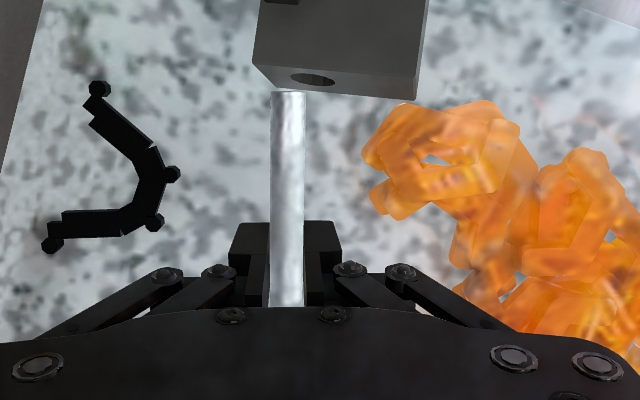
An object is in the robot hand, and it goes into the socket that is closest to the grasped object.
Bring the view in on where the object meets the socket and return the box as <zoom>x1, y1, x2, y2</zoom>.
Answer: <zoom>200, 50, 430, 280</zoom>
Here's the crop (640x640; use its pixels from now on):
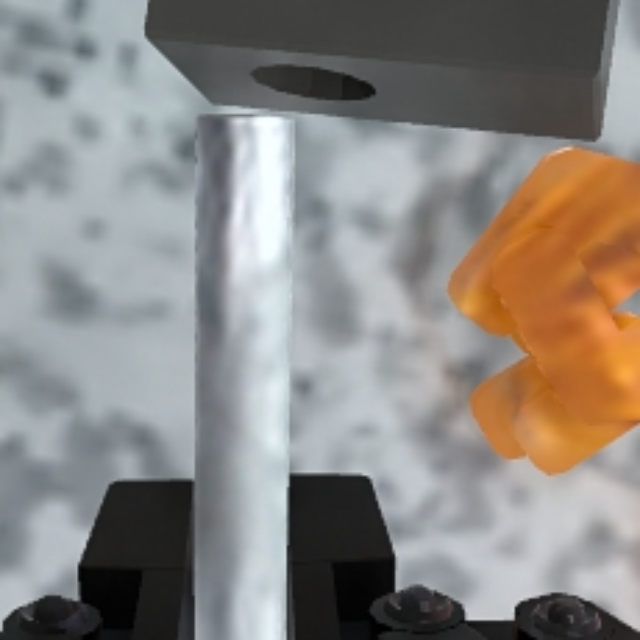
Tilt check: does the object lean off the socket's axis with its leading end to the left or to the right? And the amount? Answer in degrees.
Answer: Left, 7 degrees
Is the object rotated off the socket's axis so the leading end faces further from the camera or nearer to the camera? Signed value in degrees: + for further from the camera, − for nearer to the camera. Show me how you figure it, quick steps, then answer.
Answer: If it were straight, the object would be seen about 78° from end-on
It's seen about 93° from end-on
Its back end leans 93 - 78 = 15° further from the camera, so its leading end points nearer to the camera
So: -15
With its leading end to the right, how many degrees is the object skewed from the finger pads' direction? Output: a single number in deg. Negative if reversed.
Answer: -1
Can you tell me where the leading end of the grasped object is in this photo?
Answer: [245, 117]
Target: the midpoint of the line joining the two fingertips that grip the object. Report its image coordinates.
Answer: [241, 549]
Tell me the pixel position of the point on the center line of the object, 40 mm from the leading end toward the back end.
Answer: [240, 585]
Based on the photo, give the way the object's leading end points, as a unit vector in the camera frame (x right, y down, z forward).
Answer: [0.03, -0.97, -0.24]
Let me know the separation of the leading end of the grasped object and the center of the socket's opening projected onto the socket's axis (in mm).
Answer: 3.5 mm
